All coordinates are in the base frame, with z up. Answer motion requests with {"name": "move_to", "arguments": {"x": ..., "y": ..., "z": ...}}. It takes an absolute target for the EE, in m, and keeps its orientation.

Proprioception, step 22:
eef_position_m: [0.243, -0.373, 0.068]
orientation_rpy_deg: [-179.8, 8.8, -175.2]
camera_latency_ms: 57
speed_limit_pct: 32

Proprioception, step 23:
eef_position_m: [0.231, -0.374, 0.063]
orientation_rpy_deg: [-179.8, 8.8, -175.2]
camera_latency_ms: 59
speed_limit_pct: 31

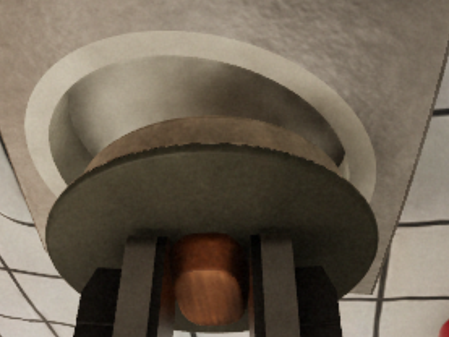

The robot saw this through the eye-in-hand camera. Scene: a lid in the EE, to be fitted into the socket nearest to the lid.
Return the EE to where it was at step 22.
{"name": "move_to", "arguments": {"x": 0.243, "y": -0.373, "z": 0.068}}
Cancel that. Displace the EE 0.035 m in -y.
{"name": "move_to", "arguments": {"x": 0.231, "y": -0.409, "z": 0.063}}
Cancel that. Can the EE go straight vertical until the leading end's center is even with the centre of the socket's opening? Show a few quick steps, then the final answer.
Now at [0.231, -0.374, 0.063]
Move by [0.000, 0.000, -0.008]
x: 0.231 + 0.000 = 0.231
y: -0.374 + 0.000 = -0.374
z: 0.063 - 0.008 = 0.055
Answer: {"name": "move_to", "arguments": {"x": 0.231, "y": -0.374, "z": 0.055}}
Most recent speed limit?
31%
